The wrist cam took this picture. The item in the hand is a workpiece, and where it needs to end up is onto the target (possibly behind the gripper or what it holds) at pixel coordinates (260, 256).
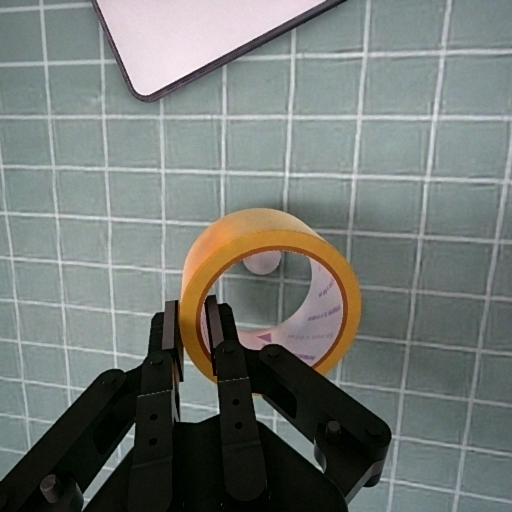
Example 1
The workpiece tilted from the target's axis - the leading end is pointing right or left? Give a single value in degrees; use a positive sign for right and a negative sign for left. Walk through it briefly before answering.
Leading end at (256, 280)
50 mm back along its center line: (272, 315)
If it were straight, that would be at (239, 303)
The difference has a component of 31.6 px right
At about 1.9 px/mm, that's 31.6 / 1.9 = 16.6 mm
Its rear end leans asin(16.6 / 50) = 19° that way, so its leading end points left
=> -19
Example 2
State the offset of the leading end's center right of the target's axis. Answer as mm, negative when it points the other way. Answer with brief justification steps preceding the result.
Leading end at (256, 280), target at (260, 256)
Gap along the axis ≈ 33.0 mm
Pushed straight on, it lands at (264, 269)
Its miss has a component of 4.4 px right
Scale that way ≈ 1.35 px/mm
Offset = 4.4 / 1.35 = 3.3 mm
=> 3.3
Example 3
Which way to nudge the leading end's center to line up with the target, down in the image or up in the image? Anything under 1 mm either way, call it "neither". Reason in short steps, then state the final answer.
Leading end at (256, 280), target at (260, 256)
Gap along the axis ≈ 33.0 mm
Pushed straight on, it lands at (264, 269)
Its miss has a component of 12.9 px down in the image
Scale that way ≈ 1.34 px/mm
Offset = 12.9 / 1.34 = 9.6 mm
=> Up
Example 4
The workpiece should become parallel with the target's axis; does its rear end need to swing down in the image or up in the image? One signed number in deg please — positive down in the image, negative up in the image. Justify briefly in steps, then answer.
Leading end at (256, 280)
50 mm back along its center line: (272, 315)
If it were straight, that would be at (239, 303)
The difference has a component of 12.6 px down in the image
At about 1.85 px/mm, that's 12.6 / 1.85 = 6.8 mm
Its rear end leans asin(6.8 / 50) = 8° that way, so its leading end points up in the image
=> -8
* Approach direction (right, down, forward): [0.18, -0.18, 0.97]
